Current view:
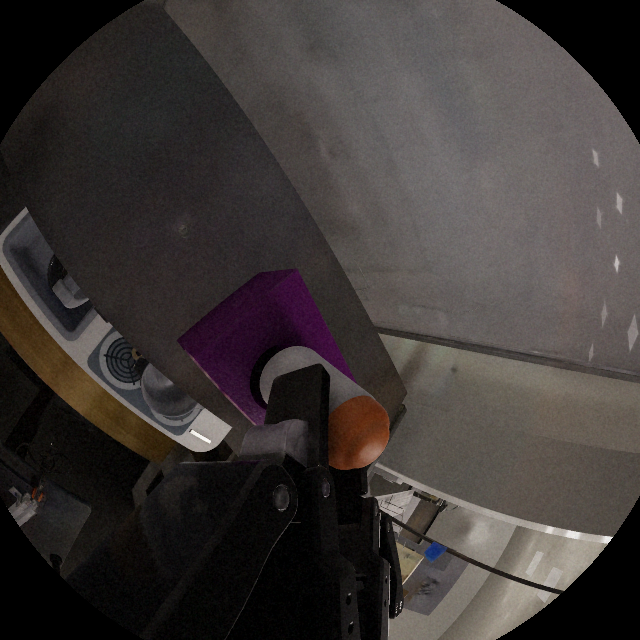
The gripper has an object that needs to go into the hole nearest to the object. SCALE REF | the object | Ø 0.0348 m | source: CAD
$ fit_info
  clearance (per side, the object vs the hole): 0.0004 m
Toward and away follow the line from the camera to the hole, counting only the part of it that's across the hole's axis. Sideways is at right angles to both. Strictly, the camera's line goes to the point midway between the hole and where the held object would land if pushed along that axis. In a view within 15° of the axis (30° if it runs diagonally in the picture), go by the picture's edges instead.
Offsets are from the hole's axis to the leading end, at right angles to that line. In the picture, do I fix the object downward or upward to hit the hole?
Fix it downward in the picture.
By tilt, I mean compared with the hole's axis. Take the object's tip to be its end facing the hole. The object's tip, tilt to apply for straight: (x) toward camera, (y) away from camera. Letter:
x
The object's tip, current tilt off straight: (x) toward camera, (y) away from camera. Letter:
y
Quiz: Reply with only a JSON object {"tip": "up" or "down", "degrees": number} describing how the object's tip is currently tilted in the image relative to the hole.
{"tip": "up", "degrees": 12}
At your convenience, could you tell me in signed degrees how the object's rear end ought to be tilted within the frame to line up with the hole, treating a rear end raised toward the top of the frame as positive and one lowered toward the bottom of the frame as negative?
+12°
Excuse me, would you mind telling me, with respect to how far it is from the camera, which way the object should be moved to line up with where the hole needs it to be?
Nearer the camera
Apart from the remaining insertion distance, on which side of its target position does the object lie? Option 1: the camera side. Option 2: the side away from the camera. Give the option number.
2
